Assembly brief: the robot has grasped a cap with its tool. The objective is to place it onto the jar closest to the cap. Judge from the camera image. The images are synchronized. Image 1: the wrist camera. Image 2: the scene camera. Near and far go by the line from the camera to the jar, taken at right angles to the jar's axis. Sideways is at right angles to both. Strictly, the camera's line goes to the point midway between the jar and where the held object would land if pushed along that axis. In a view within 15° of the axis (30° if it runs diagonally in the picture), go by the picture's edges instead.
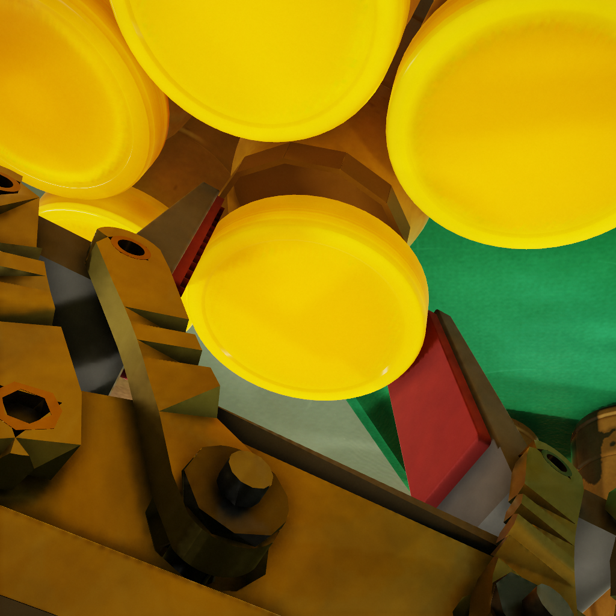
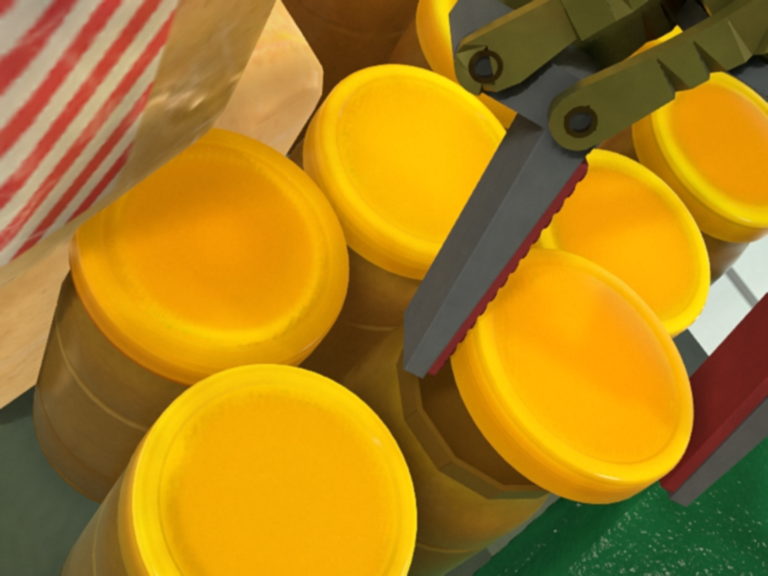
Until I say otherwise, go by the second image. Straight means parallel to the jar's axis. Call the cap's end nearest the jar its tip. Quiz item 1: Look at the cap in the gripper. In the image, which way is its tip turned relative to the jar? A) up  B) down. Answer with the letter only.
B

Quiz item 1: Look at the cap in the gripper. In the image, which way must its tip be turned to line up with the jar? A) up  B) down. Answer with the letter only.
A

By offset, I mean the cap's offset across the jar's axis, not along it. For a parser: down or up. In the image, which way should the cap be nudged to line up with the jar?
up

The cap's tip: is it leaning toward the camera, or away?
toward

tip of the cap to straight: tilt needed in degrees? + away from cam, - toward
+7°

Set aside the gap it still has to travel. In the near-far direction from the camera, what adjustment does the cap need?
Move it nearer the camera.

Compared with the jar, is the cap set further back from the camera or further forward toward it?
Further back

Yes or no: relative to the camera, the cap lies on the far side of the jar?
Yes
